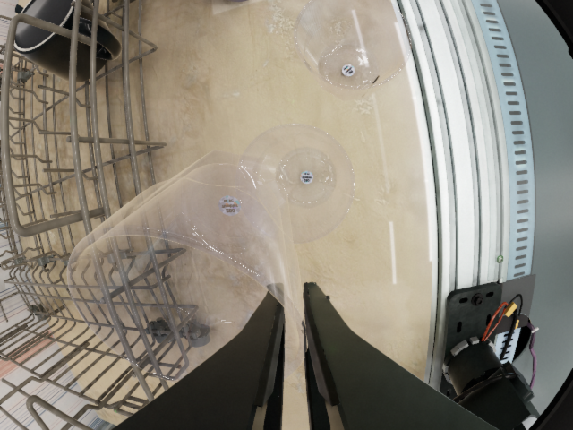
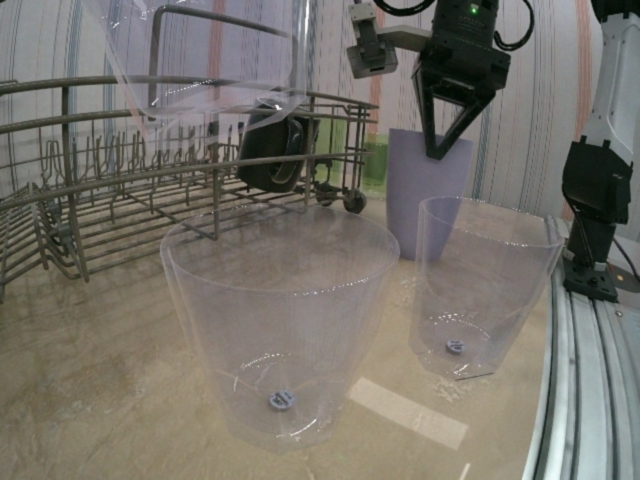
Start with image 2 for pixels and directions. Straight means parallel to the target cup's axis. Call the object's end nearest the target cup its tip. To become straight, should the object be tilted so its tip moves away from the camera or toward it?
It should be tilted so its tip moves toward the camera.
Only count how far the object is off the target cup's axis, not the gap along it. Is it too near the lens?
No
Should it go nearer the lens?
Yes
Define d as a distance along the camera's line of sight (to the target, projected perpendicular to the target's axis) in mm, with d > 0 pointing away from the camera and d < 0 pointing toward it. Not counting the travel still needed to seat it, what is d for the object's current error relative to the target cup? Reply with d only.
21.4
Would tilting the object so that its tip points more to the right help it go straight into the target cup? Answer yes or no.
no
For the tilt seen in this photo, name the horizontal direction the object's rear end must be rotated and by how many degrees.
Right, 13.1°
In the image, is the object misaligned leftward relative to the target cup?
Yes
